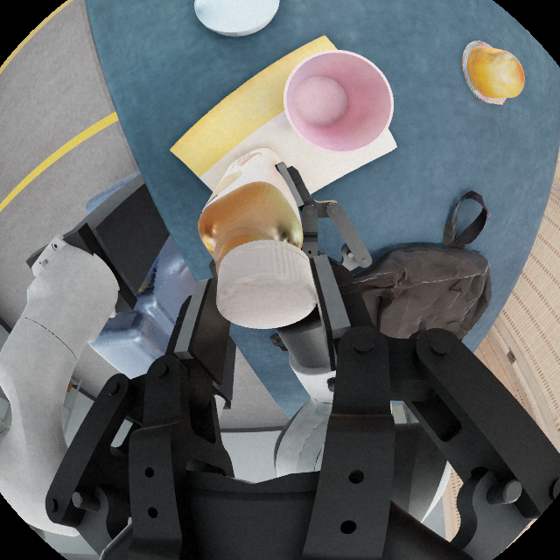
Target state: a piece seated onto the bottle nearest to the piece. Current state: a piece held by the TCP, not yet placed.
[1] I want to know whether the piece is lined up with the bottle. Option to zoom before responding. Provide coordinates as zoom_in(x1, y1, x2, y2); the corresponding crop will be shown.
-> zoom_in(190, 130, 380, 320)
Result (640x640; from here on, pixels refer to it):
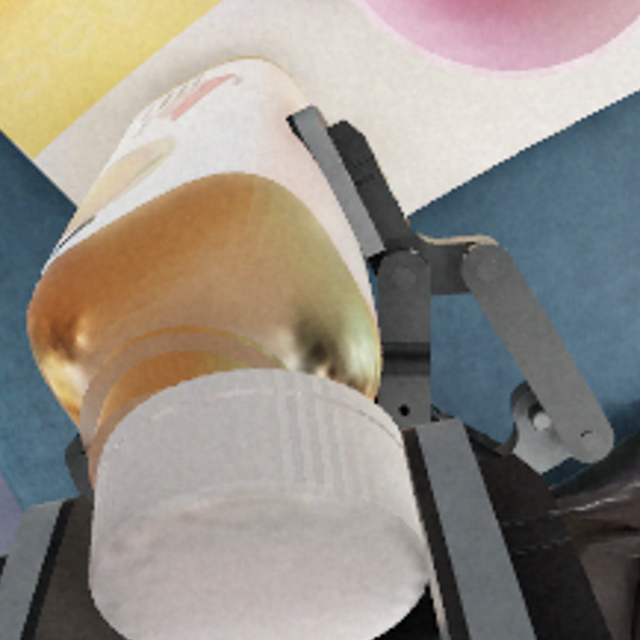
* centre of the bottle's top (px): [188, 475]
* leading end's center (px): [253, 480]
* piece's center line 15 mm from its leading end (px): [260, 583]
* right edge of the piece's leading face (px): [404, 482]
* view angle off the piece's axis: 51 deg
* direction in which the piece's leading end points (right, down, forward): [-0.09, -0.80, 0.60]
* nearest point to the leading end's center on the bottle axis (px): [179, 561]
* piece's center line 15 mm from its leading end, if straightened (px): [252, 567]
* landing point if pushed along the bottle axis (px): [255, 397]
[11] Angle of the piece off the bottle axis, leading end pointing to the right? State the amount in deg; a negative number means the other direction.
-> -4
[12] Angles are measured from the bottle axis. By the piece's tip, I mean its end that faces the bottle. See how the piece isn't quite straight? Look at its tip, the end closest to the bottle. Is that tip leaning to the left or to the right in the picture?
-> Left
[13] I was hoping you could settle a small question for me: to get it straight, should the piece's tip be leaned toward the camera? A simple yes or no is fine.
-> No
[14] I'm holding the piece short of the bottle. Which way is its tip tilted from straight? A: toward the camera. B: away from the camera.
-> A
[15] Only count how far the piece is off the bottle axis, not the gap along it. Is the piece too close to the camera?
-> Yes.
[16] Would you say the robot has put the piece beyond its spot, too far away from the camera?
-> No
